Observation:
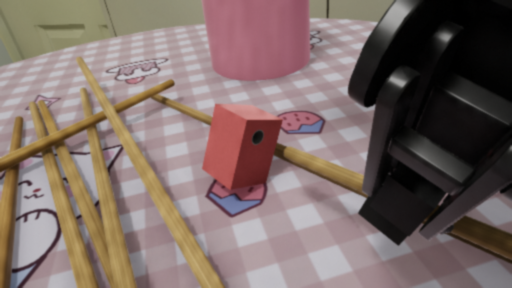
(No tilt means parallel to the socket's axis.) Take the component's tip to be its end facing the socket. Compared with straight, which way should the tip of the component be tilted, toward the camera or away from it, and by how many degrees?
Toward the camera, 3°
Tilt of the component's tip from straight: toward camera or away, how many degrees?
Away, 3°
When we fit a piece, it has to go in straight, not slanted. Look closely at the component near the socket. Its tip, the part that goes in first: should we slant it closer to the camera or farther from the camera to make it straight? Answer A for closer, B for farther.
A
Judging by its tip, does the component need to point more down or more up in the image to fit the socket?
up
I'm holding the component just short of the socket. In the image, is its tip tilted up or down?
Down
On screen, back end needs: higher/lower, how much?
Lower, 4°
